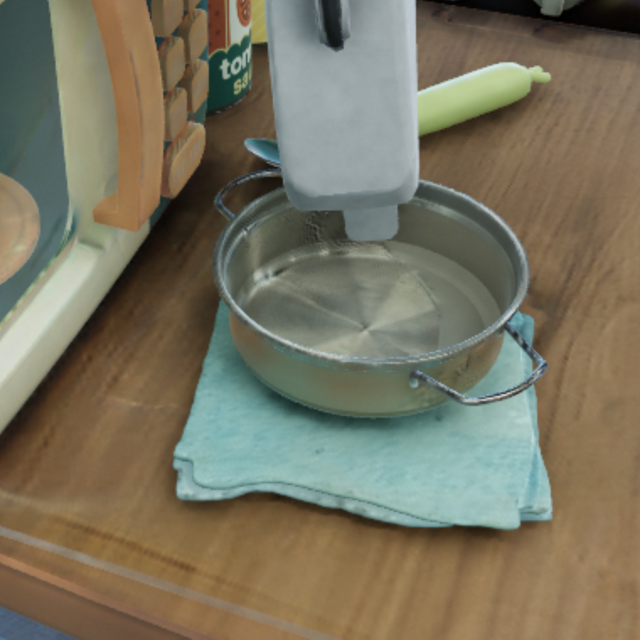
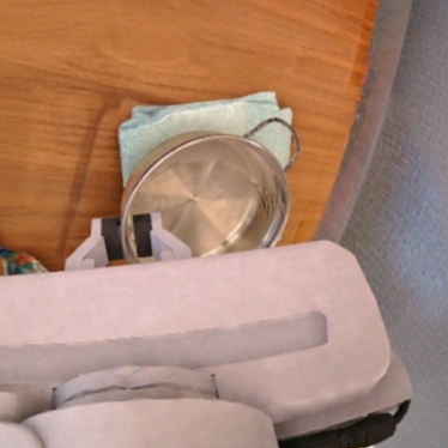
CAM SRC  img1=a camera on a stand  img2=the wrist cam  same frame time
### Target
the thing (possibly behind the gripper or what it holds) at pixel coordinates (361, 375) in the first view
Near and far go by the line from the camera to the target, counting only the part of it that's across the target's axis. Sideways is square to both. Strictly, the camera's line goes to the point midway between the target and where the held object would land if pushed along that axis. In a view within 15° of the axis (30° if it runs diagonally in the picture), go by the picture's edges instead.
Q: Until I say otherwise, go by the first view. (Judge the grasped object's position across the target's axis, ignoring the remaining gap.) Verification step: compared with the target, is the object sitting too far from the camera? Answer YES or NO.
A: YES

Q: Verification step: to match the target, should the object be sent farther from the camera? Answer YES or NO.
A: NO

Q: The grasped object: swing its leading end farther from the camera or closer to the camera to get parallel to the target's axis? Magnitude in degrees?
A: 0°

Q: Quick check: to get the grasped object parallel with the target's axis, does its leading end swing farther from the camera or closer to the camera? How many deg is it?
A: 0°

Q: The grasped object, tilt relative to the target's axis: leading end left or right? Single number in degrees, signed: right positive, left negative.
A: +1
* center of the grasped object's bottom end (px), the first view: (364, 330)
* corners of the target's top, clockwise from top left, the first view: (228, 257), (529, 287), (534, 528), (167, 477)
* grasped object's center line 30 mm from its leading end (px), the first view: (368, 259)
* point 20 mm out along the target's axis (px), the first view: (365, 329)
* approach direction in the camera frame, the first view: [0.05, 0.78, 0.63]
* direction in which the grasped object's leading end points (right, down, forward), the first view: [0.07, 0.78, 0.62]
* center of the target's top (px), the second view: (213, 191)
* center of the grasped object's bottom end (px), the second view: (192, 199)
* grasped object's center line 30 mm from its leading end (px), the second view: (211, 223)
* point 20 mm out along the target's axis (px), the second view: (227, 204)
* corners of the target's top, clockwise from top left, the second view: (121, 114), (294, 102), (278, 246), (133, 276)
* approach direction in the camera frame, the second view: [-0.26, -0.44, 0.86]
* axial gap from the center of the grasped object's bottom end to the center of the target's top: 5 mm
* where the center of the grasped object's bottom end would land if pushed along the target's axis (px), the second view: (189, 196)
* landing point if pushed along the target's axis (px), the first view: (363, 342)

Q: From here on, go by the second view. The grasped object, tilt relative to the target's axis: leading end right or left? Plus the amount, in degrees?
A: right, 1°

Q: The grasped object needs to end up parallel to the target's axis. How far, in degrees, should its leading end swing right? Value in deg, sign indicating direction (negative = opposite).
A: -1
